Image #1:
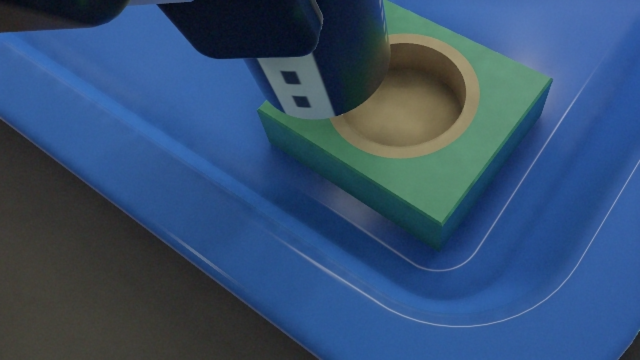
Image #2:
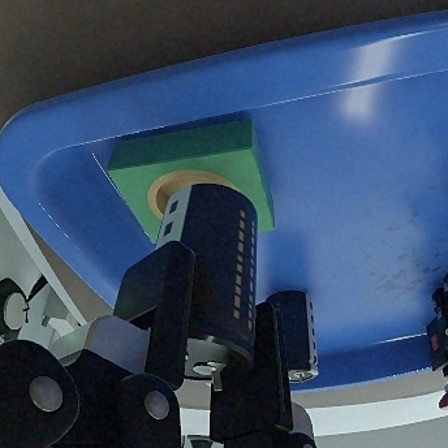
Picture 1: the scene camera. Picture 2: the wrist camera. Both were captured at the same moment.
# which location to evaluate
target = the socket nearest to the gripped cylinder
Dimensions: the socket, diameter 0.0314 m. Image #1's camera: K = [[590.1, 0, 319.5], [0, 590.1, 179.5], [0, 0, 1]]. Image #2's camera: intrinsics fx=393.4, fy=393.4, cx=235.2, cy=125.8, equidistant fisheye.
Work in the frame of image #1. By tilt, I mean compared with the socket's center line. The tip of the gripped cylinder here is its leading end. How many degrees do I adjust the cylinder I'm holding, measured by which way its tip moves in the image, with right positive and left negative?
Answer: -4.0°
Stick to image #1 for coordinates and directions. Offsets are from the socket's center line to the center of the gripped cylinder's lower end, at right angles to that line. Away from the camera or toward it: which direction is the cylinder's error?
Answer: Toward the camera.
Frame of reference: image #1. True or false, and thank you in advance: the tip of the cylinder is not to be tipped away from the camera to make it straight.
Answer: True
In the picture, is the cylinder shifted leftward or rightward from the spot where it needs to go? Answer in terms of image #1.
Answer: It's shifted leftward.
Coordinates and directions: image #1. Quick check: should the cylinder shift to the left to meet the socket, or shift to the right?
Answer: It should shift to the right.
